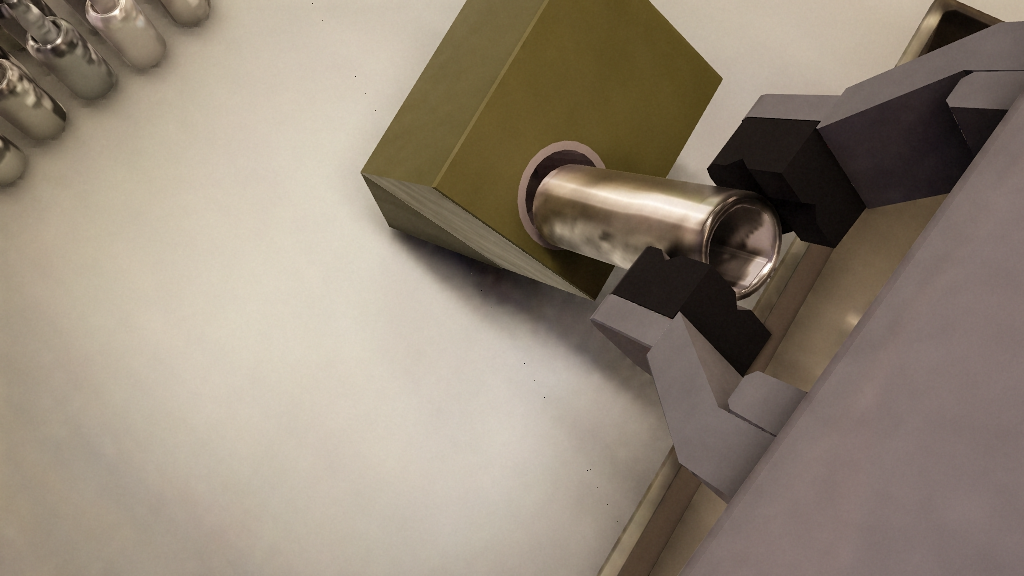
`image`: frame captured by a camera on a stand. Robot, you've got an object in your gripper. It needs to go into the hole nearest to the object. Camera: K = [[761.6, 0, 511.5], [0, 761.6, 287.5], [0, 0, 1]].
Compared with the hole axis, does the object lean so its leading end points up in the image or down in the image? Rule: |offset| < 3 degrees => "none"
none
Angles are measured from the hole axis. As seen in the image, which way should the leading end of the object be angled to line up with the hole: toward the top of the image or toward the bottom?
bottom
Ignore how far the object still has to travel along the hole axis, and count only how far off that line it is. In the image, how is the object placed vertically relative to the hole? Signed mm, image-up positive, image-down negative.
-2 mm
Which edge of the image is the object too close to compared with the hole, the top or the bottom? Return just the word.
bottom
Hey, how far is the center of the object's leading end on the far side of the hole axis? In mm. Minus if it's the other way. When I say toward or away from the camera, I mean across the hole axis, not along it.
0
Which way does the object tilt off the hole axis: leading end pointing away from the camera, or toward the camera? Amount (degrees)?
toward, 1 degree
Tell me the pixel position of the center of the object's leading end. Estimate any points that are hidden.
(566,205)
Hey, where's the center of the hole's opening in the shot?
(565,196)
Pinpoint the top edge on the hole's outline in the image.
(573,149)
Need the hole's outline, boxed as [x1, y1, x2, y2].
[525, 149, 603, 241]
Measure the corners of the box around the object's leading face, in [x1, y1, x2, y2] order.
[531, 163, 601, 246]
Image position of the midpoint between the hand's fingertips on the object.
(690,233)
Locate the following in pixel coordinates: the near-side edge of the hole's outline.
(525,189)
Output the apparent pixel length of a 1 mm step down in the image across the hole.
4.8
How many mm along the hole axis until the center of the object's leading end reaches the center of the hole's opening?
2 mm
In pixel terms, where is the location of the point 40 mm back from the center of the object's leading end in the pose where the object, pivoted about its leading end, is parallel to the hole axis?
(698,230)
